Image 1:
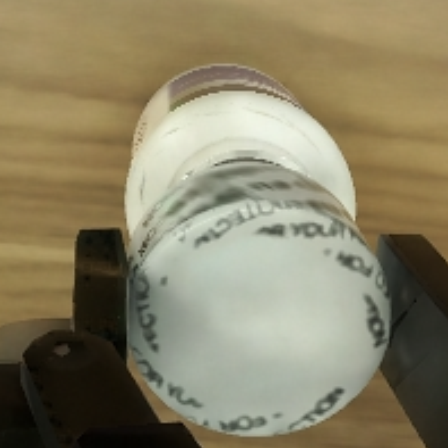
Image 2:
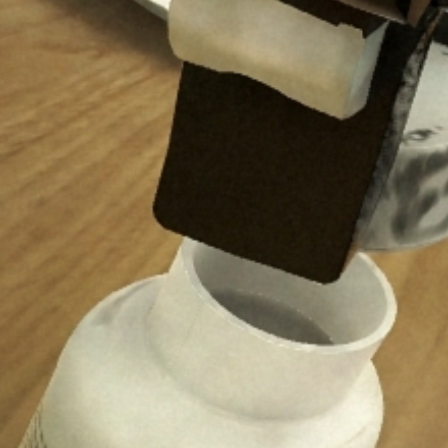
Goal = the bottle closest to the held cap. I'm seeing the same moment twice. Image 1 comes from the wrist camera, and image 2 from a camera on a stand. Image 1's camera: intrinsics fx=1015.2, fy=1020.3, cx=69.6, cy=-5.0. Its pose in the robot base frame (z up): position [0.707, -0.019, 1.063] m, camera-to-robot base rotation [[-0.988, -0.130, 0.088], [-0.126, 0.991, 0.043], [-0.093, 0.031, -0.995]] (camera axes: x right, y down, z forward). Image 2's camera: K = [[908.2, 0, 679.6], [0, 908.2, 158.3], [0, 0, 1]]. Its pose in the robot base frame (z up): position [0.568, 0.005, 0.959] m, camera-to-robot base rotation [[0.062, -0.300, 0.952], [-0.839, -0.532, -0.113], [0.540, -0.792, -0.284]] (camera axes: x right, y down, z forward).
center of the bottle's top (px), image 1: (248, 234)
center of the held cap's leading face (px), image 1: (243, 267)
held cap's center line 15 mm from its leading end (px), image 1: (258, 318)
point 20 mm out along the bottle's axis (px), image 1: (258, 267)
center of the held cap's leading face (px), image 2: (344, 176)
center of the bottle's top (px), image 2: (296, 276)
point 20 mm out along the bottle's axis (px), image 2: (356, 167)
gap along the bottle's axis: 17 mm
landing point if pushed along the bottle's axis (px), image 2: (294, 266)
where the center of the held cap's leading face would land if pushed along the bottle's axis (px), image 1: (236, 240)
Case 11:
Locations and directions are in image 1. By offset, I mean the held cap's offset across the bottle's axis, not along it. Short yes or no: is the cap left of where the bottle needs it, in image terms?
Yes
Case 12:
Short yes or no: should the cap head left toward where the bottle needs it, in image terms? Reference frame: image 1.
No
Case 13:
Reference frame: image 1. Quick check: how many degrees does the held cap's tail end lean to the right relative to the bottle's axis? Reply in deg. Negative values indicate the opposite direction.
+1
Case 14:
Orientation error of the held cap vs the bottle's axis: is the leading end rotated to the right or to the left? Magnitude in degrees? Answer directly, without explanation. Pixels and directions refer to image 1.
left, 1°
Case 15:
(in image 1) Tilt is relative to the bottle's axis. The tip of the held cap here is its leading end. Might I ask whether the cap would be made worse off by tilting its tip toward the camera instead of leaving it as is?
Yes
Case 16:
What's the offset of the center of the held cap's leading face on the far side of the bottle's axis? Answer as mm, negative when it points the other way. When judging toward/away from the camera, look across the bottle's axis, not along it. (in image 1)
0
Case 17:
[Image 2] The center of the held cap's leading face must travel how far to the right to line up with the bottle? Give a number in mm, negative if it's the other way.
+1
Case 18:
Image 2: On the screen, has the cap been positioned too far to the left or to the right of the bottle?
It has been positioned too far to the left.
